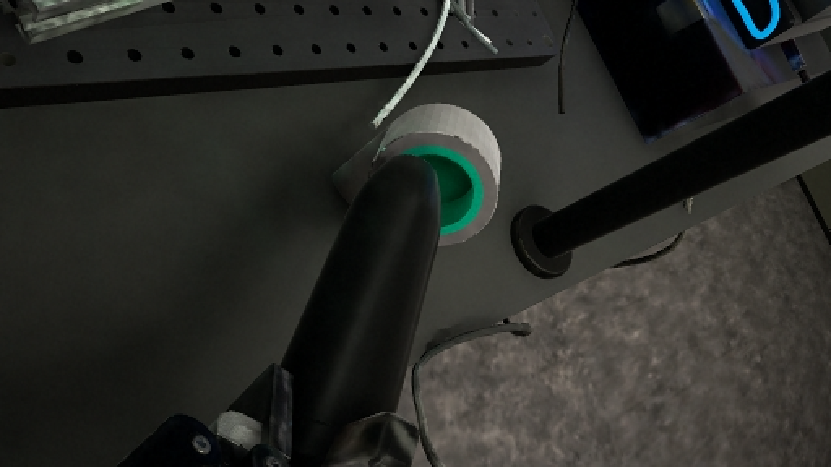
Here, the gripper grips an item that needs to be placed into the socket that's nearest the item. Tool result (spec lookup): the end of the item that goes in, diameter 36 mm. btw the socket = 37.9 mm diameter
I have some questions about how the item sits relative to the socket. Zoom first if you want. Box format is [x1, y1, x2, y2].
[300, 40, 660, 400]
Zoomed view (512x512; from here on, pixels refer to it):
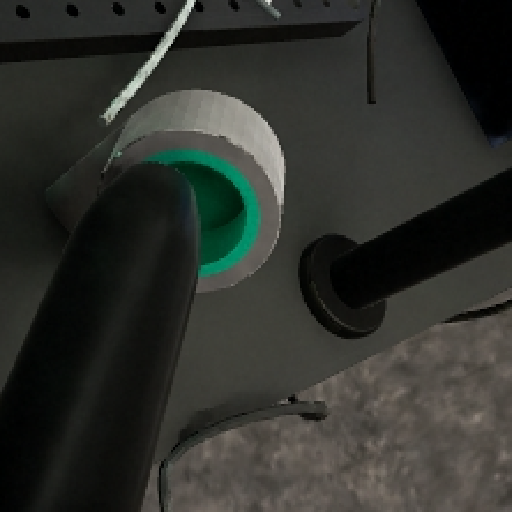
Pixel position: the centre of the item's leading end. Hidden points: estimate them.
[156, 192]
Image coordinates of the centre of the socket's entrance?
[186, 215]
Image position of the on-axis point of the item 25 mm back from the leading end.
[139, 243]
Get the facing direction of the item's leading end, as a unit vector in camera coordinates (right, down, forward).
[0.20, -0.66, 0.73]
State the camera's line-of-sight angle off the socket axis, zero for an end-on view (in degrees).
30
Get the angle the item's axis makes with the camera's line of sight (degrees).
39
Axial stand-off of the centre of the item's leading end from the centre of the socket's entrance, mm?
4.0 mm
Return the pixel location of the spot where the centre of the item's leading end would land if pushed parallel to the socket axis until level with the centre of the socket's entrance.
[158, 186]
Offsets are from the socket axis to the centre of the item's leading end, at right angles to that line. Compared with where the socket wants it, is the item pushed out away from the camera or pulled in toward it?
Pulled in
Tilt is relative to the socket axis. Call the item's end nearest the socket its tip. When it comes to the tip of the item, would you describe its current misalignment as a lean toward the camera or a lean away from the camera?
Toward
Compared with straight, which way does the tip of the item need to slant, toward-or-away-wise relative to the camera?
Away from the camera
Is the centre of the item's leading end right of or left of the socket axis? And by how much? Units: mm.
11.3 mm left
